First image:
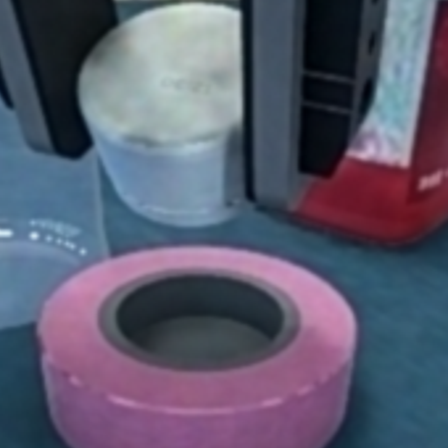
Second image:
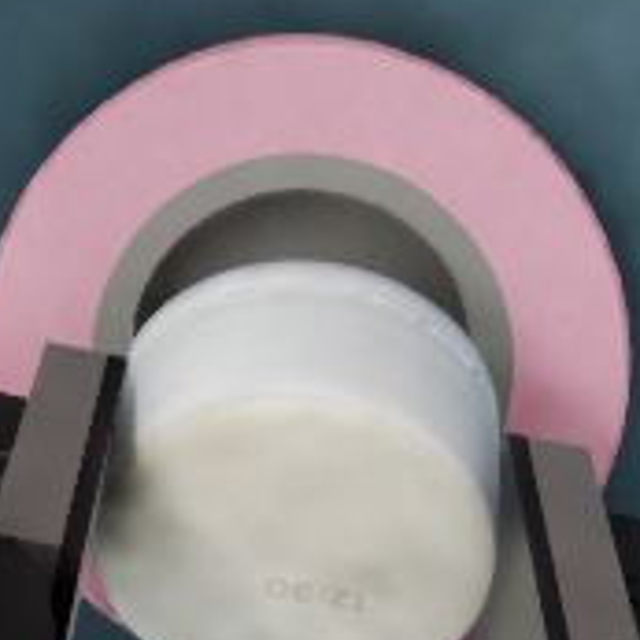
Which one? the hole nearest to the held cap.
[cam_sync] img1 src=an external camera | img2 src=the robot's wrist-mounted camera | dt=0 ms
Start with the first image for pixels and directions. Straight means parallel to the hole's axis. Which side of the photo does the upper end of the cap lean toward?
The left.
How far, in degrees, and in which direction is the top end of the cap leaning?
10° to the left
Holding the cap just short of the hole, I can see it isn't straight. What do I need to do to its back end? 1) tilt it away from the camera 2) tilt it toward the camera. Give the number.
1
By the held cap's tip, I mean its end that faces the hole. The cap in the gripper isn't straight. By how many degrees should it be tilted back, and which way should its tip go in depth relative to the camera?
28°, tip toward the camera
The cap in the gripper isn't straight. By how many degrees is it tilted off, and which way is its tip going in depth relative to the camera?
28°, tip away from the camera
